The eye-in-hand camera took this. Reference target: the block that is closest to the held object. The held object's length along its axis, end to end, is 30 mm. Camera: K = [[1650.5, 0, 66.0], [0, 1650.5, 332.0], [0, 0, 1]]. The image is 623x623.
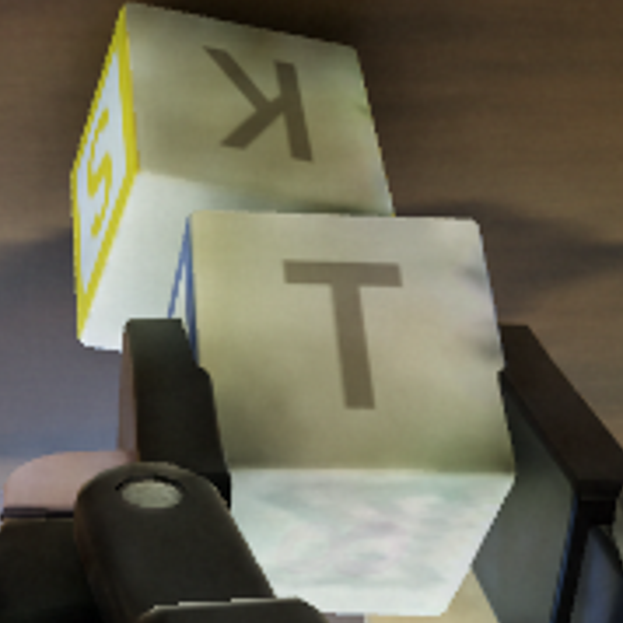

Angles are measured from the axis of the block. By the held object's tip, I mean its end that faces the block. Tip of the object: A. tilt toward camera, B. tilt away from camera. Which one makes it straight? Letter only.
B
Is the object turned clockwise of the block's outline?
No.
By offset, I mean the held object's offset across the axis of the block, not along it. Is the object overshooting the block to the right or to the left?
right
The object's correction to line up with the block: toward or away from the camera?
Away
